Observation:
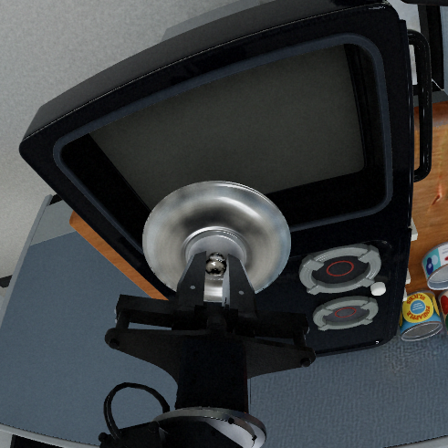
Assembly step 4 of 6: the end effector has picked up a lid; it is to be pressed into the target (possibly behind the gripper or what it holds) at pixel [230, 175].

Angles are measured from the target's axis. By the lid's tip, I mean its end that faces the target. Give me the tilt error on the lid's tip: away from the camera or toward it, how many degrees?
Away from the camera, 18°
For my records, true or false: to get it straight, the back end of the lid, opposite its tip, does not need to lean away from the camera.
False
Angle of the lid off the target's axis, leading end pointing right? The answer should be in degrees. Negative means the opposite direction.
-1
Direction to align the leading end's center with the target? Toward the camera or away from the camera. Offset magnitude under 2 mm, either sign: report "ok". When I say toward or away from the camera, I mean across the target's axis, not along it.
toward
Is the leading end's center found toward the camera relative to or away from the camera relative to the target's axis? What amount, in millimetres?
away, 19 mm
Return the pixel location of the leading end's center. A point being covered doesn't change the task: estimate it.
[216, 248]
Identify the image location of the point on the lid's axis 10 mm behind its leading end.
[216, 257]
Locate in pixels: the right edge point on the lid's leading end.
[290, 250]
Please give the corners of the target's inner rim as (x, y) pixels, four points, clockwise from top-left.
[50, 151], [370, 37], [387, 207], [150, 258]
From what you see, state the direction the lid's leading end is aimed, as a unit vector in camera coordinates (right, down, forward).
[0.05, -0.58, 0.81]
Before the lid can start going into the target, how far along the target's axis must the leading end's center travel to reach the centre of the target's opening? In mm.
48 mm
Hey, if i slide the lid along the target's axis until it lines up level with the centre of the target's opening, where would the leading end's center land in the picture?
[218, 194]
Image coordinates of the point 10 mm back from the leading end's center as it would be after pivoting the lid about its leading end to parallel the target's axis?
[215, 261]
